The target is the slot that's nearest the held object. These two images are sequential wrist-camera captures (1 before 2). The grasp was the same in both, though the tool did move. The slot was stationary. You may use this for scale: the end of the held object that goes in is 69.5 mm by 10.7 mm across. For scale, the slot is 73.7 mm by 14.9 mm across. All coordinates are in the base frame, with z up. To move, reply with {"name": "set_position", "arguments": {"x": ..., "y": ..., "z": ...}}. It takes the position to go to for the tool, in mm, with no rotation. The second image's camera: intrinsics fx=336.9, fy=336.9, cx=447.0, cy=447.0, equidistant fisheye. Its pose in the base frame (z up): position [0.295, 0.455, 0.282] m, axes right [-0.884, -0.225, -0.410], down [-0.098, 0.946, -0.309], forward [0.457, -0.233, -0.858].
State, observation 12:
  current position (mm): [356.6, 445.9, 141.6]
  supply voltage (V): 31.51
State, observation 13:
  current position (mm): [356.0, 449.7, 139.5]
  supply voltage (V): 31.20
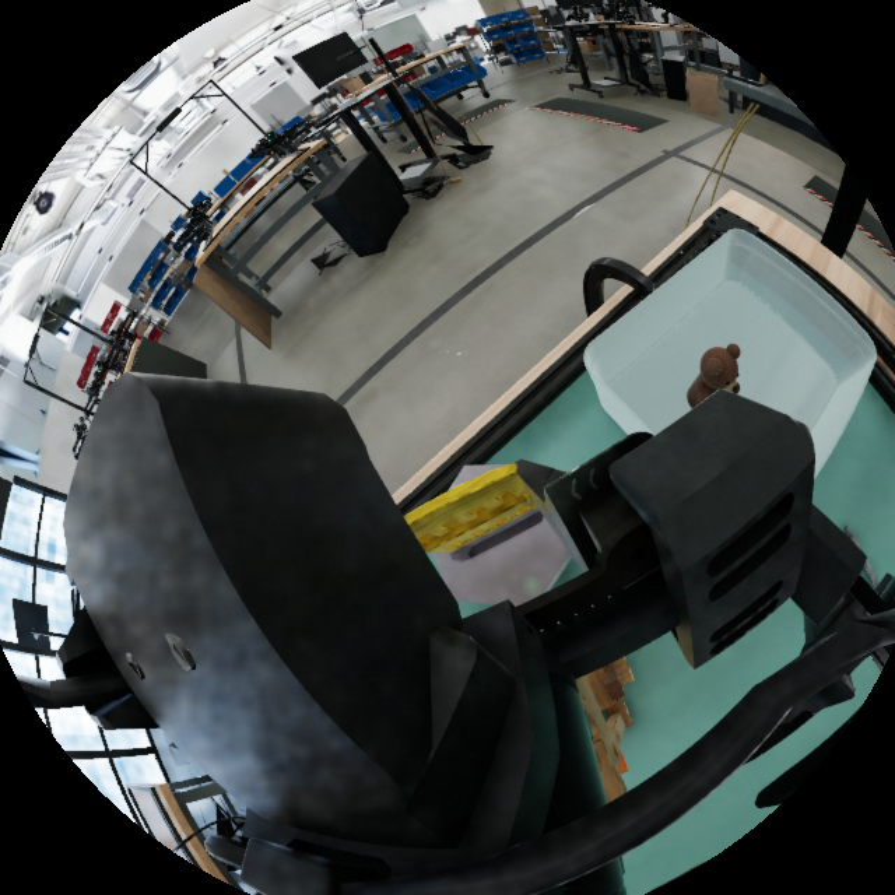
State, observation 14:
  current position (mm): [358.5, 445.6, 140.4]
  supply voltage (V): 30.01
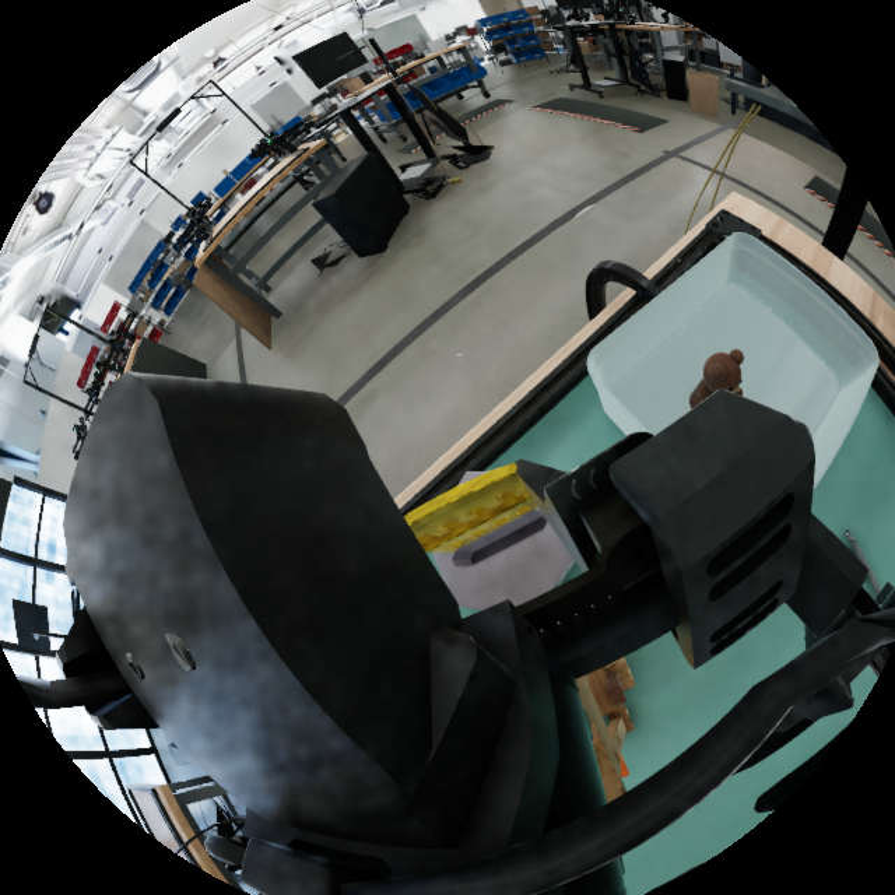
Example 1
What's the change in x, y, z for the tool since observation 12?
[1.9, -0.3, -1.2]
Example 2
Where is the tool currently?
[358.5, 445.6, 140.4]
